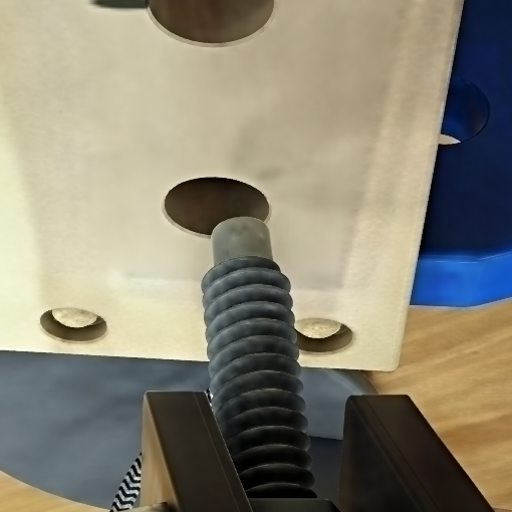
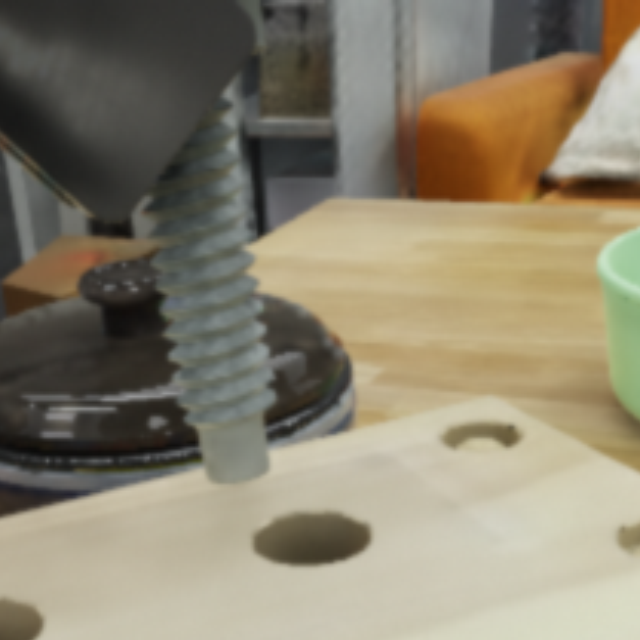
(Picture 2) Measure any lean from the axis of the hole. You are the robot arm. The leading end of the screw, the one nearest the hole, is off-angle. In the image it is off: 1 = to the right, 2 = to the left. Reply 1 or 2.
1

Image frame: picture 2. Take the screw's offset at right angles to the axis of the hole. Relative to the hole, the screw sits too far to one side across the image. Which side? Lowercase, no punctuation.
left

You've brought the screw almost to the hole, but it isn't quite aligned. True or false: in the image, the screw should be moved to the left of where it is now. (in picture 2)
False

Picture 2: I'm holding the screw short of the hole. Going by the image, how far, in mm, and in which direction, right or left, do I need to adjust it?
7.9 mm, right

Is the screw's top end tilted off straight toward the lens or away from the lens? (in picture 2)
Away from the lens, 7 degrees.
